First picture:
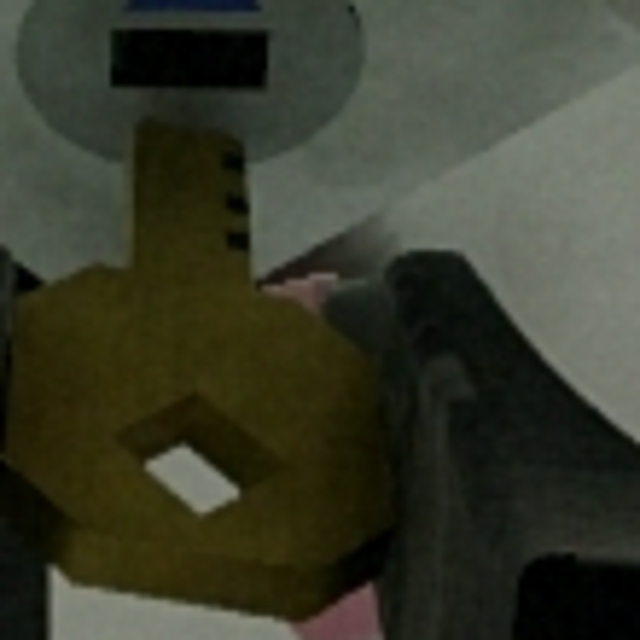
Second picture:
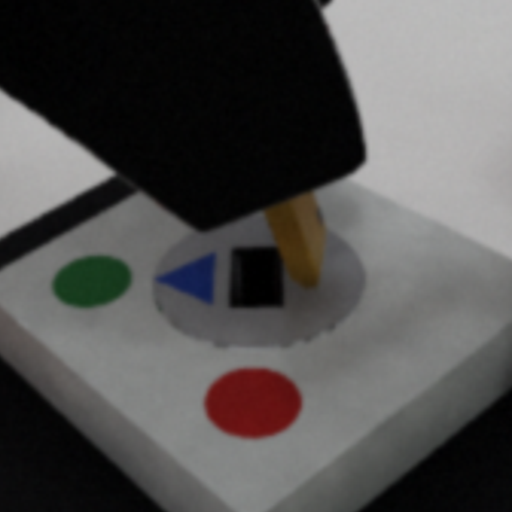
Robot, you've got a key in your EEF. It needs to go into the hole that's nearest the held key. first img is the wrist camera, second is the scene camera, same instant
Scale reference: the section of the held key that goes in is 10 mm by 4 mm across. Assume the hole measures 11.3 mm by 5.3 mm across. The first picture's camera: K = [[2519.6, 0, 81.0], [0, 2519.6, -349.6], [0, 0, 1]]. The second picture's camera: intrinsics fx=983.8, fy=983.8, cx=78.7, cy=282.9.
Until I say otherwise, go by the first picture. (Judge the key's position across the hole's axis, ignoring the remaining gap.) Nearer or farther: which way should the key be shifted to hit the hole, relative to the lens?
Nearer

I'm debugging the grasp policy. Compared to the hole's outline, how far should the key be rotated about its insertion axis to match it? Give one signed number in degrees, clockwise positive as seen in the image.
-9°

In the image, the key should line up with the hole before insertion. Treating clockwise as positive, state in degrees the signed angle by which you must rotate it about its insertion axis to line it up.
-9°

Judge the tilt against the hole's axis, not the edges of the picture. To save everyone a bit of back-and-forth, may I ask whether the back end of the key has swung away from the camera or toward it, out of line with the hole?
Toward

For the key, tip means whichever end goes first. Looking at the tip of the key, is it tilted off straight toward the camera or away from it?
Away
